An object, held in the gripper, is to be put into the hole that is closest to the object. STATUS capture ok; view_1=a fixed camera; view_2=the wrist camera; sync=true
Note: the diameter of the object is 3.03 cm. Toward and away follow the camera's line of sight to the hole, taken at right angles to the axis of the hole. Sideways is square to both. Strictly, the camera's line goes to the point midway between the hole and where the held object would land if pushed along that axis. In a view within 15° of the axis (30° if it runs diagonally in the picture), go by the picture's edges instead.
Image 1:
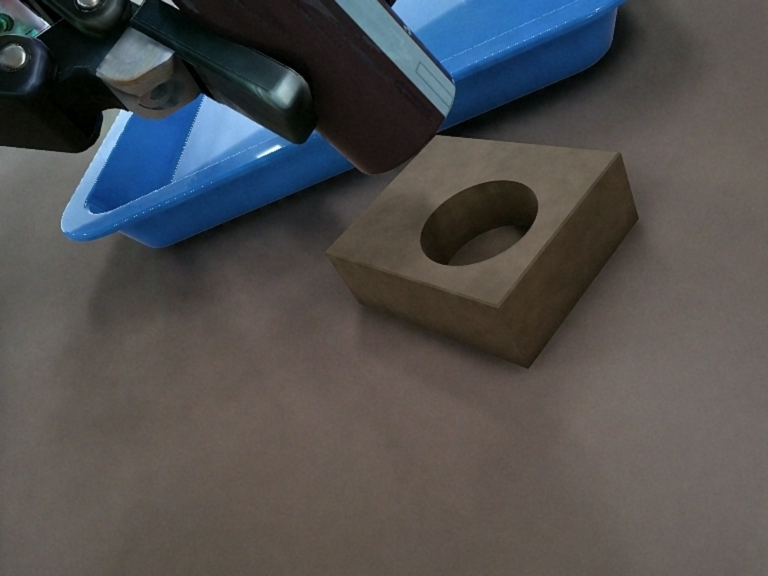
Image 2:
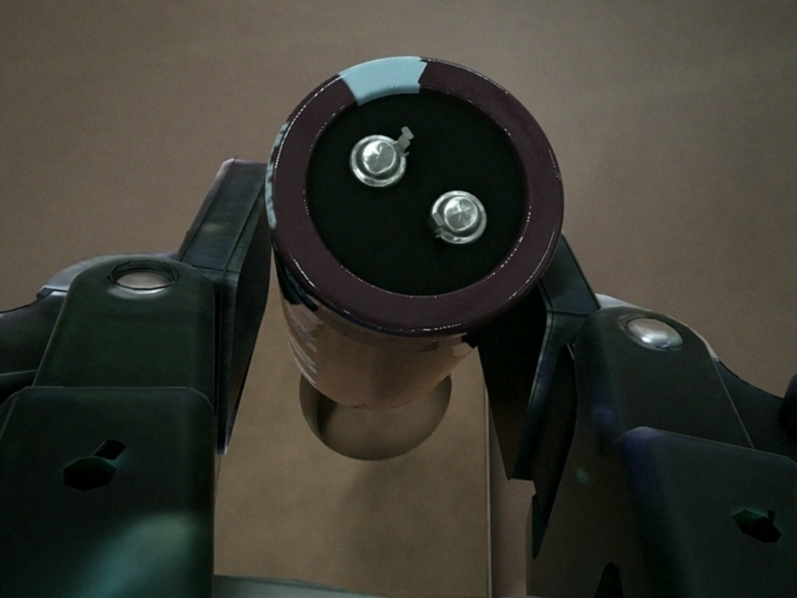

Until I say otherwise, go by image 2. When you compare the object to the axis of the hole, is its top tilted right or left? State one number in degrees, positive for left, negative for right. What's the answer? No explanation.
-8
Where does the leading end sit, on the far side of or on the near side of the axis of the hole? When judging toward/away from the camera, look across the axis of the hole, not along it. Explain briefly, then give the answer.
Image 2: leading end at (374, 323), hole at (374, 384)
Image 1: leading end at (406, 125), hole at (477, 221)
Let g be the gap along the axis, d the offset away from image 2's camera, and s the offset to the right in image 2
s ≈ 4.7 mm
In image 2 it looks 9.3 mm out along the axis: 0.36 g + 0.93 d - 0.04 s = 9.3
In image 1 it looks 27.6 mm out along the axis: 0.81 g - 0.27 d - 0.52 s = 27.6
Solving: g = 35.9 mm, d = -3.7 mm
Answer: near side
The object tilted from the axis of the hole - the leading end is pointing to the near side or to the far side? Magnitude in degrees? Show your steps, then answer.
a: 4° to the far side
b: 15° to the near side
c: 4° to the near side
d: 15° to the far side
Leading end at (374, 323)
50 mm back along its center line: (407, 223)
If it were straight, that would be at (305, 153)
The difference has a component of 92.9 px to the near side
At about 7.3 px/mm, that's 92.9 / 7.3 = 12.7 mm
Its top leans asin(12.7 / 50) = 15° that way, so its leading end points to the far side
Answer: d
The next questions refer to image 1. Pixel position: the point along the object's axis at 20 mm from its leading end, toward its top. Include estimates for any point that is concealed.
(347, 66)
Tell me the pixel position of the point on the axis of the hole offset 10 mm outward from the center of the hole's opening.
(464, 192)
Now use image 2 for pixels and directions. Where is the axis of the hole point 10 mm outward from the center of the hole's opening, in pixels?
(366, 368)
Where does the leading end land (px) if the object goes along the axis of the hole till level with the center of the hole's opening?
(401, 389)
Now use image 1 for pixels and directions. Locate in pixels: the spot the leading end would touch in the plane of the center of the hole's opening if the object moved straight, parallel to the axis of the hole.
(460, 234)
